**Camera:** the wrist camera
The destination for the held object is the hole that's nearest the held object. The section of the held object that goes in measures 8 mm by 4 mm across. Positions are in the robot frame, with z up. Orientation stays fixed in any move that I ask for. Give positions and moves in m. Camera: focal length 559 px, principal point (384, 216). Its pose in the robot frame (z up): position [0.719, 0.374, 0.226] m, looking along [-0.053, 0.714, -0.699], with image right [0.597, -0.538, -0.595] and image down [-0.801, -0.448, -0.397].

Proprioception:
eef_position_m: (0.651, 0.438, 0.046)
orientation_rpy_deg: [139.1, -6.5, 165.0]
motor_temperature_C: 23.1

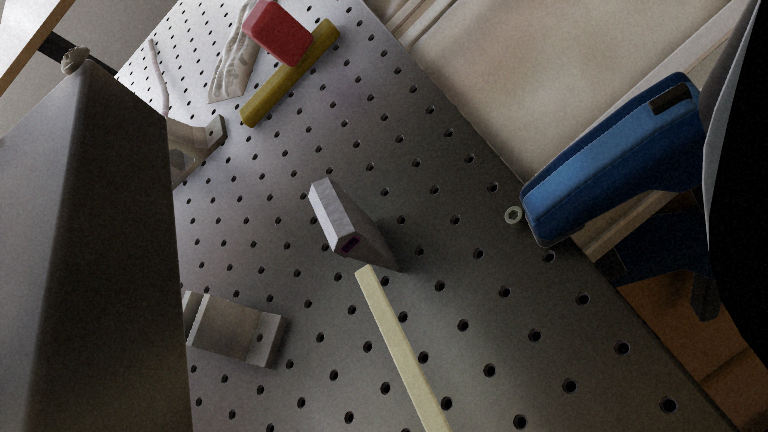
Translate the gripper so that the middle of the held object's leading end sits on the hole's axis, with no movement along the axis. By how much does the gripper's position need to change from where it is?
(-0.002, 0.001, -0.005)
